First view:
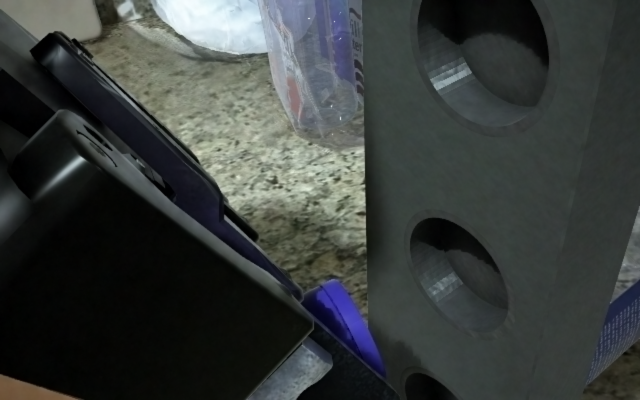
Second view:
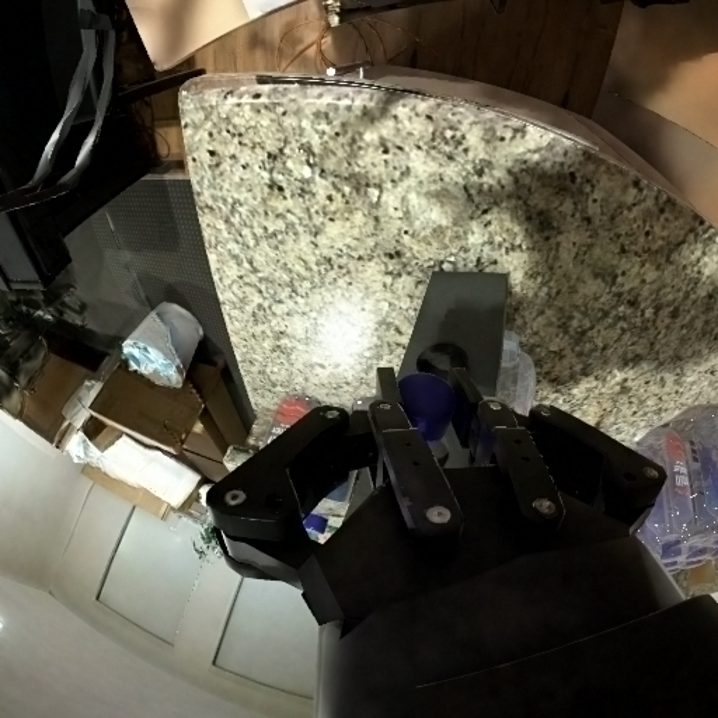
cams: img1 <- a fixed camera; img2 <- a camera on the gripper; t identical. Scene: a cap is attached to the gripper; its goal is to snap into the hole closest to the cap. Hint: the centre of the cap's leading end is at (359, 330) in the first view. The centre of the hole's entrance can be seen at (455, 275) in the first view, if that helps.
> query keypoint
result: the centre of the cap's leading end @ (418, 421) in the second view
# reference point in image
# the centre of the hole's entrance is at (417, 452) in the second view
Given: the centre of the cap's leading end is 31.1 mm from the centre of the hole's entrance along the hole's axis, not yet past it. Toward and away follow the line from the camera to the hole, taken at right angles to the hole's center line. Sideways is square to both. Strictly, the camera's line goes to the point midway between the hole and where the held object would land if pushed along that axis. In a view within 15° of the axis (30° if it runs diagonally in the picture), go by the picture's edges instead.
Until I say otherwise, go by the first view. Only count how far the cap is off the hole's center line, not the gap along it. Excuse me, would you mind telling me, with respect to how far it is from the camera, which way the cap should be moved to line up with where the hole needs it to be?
Nearer the camera
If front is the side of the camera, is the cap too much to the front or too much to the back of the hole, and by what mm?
Too much to the back, 3.9 mm.
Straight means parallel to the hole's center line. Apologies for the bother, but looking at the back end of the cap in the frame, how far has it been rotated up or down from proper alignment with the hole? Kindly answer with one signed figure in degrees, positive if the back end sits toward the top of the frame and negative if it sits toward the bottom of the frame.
+7°
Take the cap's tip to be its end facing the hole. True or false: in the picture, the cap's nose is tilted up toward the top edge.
False
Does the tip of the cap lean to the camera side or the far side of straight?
It leans to the camera side, by 17°.
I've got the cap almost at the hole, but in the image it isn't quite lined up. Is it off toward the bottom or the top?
top
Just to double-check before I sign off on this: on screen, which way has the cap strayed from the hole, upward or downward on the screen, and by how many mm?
Upward, 2.3 mm
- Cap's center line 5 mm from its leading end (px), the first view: (341, 339)
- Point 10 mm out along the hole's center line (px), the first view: (429, 293)
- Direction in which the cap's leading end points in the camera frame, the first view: [0.89, -0.42, 0.17]
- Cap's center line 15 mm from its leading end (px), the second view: (423, 400)
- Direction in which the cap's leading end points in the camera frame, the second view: [-0.04, 0.73, 0.68]
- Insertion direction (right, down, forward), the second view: [0.27, 0.66, 0.70]
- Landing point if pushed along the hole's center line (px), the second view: (425, 450)
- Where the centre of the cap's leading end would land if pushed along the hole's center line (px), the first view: (444, 273)
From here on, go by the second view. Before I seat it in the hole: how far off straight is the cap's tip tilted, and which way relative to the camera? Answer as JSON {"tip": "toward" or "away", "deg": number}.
{"tip": "toward", "deg": 2}
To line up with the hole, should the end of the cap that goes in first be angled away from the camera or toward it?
away
